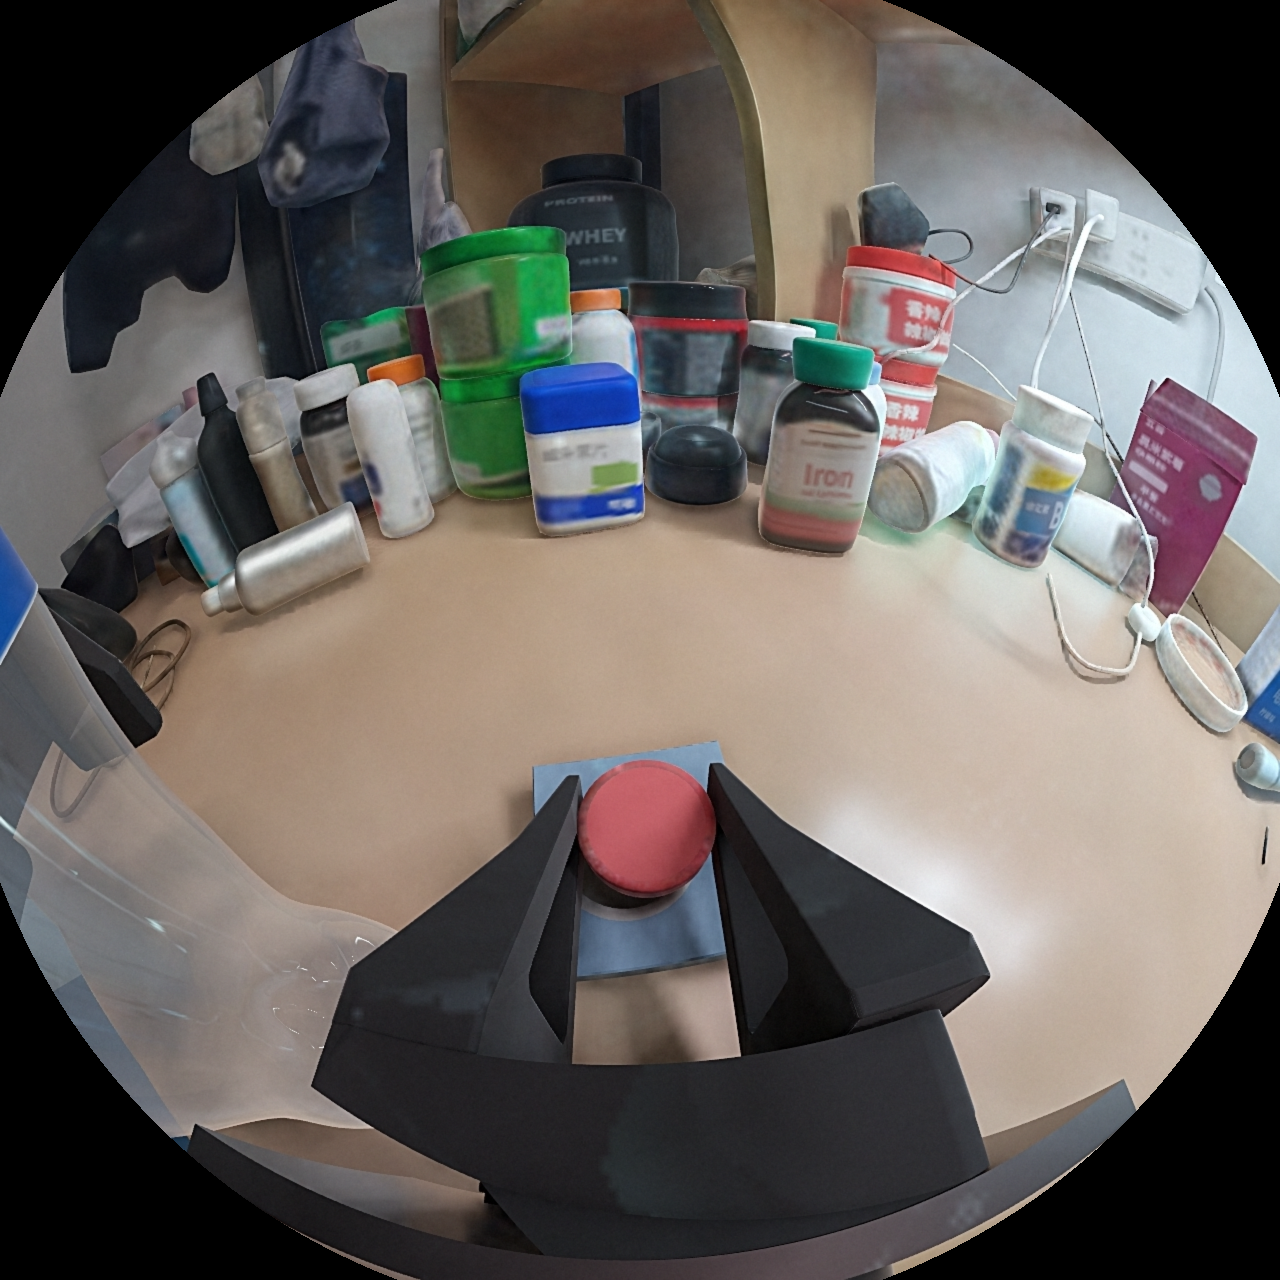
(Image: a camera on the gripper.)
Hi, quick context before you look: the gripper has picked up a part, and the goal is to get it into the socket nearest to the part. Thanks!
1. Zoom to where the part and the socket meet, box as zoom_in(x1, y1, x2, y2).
zoom_in(490, 740, 760, 1010)
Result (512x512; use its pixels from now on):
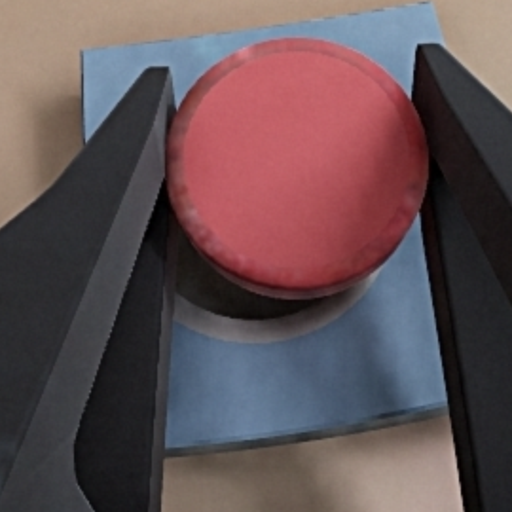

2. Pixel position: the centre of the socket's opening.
(255, 211)

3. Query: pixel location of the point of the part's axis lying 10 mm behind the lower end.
(296, 169)

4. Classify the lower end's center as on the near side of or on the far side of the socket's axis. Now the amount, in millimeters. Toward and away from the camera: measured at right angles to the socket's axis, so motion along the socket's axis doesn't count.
near side, 1.0 mm

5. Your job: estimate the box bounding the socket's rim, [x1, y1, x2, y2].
[140, 111, 369, 319]

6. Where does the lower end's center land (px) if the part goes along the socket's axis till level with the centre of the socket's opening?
(298, 212)

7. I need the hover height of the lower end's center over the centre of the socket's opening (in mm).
12.1 mm

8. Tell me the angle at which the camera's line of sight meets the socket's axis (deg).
21°

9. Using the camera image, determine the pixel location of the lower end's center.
(296, 182)

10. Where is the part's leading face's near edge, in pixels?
(311, 298)

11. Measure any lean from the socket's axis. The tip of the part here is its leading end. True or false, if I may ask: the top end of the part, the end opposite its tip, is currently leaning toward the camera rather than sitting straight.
True

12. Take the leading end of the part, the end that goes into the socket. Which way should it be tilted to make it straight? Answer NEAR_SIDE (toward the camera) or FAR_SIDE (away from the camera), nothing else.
NEAR_SIDE

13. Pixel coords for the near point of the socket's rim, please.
(267, 319)

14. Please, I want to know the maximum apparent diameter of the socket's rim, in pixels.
230 px

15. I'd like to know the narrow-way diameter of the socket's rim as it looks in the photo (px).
208 px

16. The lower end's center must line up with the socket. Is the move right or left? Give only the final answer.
left

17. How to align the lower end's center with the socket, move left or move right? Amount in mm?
left, 6.2 mm
